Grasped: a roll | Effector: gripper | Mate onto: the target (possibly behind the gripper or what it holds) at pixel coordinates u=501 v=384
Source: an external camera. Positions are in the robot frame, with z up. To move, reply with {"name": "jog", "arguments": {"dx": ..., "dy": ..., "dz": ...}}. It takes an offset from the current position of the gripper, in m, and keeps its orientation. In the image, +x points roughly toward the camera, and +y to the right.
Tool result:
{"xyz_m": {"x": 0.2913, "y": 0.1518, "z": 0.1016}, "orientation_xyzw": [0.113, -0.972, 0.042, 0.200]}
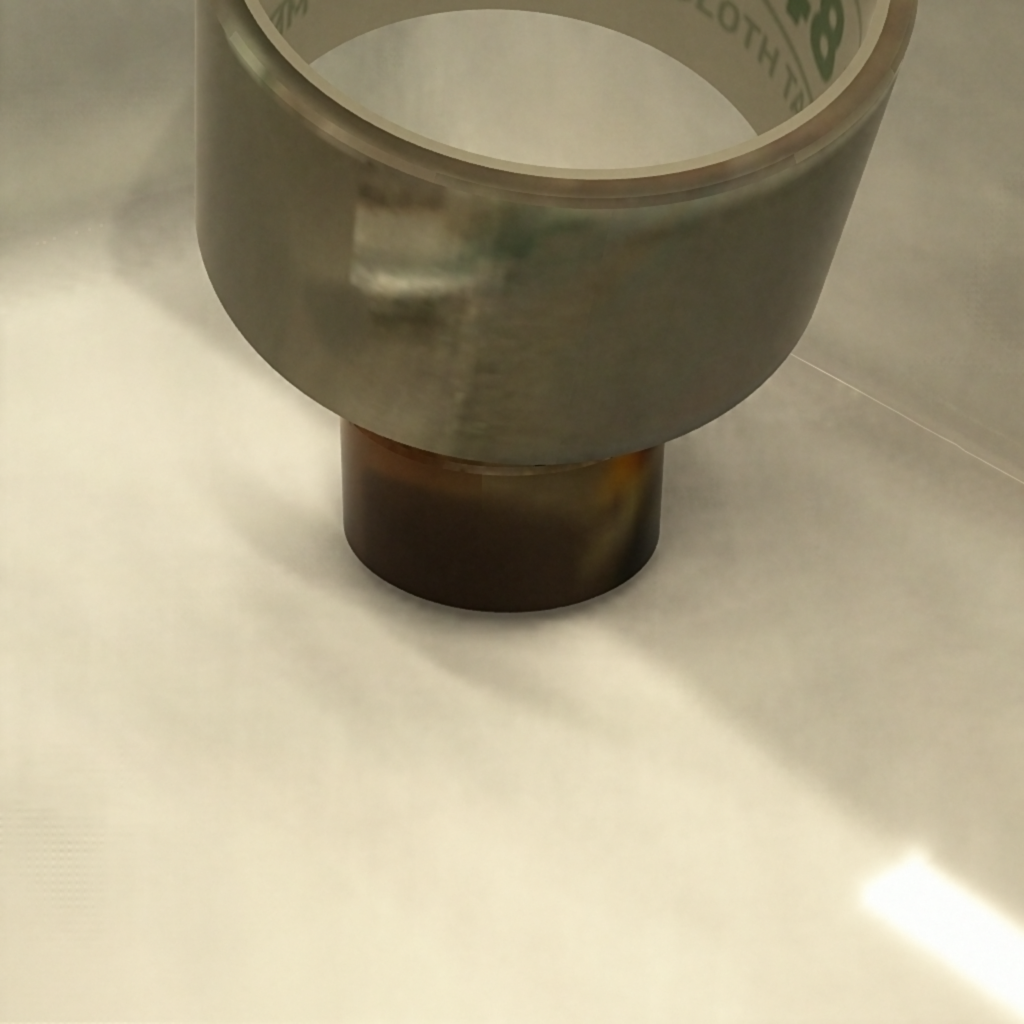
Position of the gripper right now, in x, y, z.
{"x": 0.2913, "y": 0.1518, "z": 0.1016}
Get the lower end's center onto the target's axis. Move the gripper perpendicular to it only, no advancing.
{"name": "jog", "arguments": {"dx": -0.0073, "dy": -0.0017, "dz": 0.0000}}
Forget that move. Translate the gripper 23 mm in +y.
{"name": "jog", "arguments": {"dx": 0.0000, "dy": 0.0230, "dz": 0.0000}}
